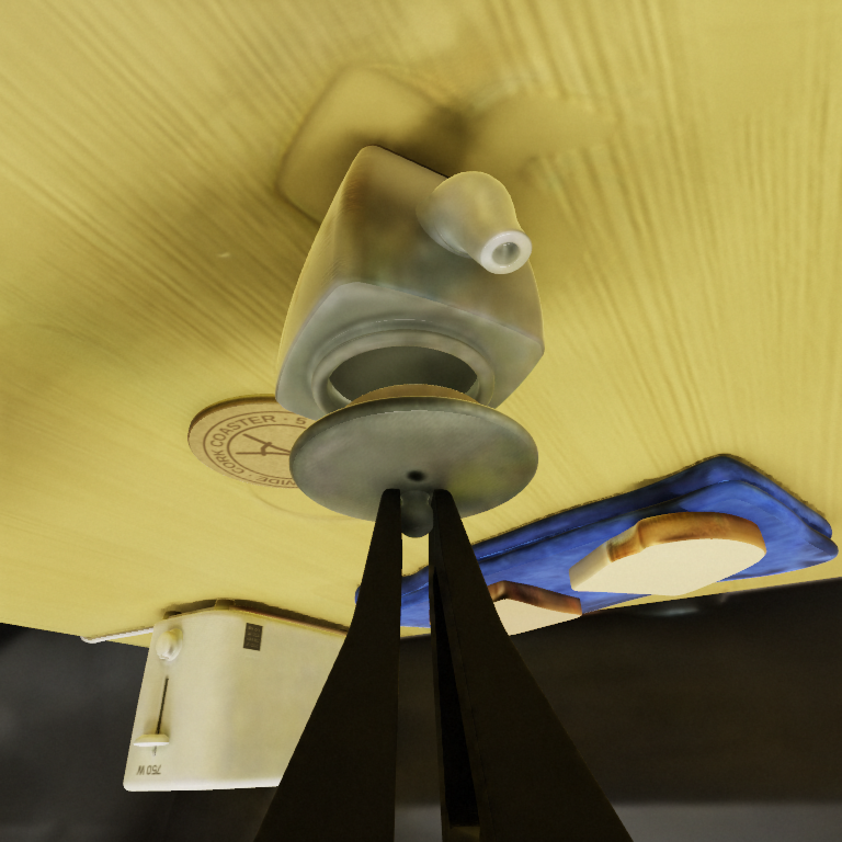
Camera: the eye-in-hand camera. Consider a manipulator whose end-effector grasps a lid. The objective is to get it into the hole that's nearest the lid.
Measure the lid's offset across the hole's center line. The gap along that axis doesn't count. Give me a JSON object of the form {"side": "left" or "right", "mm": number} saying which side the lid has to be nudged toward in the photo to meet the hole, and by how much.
{"side": "left", "mm": 2.2}

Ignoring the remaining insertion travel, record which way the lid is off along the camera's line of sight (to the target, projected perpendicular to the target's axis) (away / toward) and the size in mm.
Toward, 9.0 mm

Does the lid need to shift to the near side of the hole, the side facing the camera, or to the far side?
far

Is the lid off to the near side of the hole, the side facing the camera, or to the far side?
near
